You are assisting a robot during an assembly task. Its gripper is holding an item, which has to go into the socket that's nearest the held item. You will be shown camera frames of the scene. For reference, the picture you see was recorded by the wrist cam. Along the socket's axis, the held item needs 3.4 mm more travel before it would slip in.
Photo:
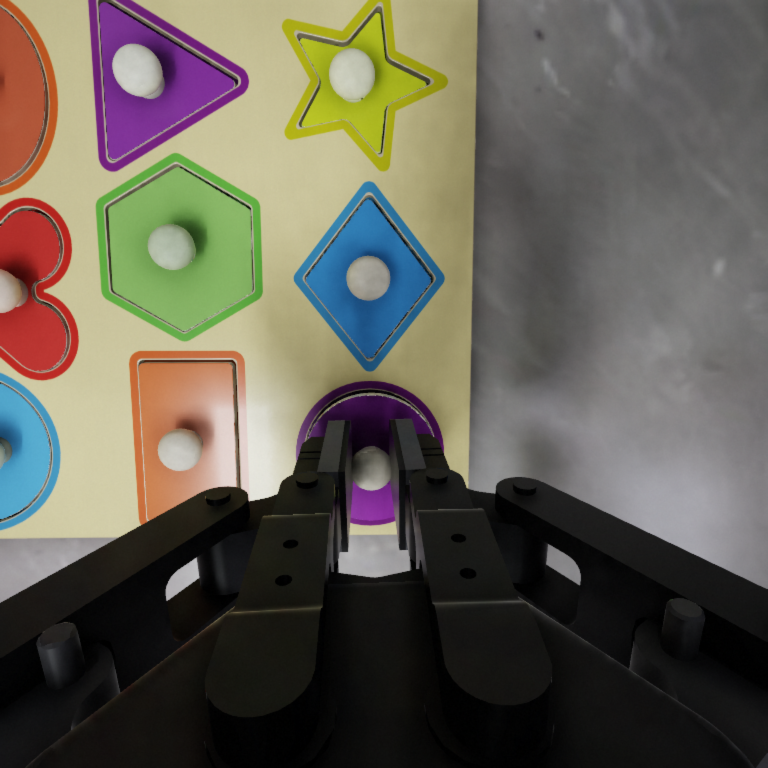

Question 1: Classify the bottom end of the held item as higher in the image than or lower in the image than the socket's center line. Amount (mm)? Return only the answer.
higher, 0.4 mm
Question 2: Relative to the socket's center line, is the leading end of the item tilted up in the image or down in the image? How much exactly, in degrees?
up, 5°
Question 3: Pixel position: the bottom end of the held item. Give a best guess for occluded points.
(371, 456)
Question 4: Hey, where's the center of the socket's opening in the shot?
(370, 454)
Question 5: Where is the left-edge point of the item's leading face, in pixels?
(305, 456)
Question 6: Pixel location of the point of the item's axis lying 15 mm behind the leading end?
(371, 473)
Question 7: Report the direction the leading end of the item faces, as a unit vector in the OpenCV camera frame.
[-0.02, -0.22, 0.98]
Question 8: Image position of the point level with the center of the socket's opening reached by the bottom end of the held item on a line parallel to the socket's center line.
(371, 453)
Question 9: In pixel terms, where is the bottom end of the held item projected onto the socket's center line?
(370, 457)
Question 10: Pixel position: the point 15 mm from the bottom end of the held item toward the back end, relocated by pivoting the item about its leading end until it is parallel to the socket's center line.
(371, 469)
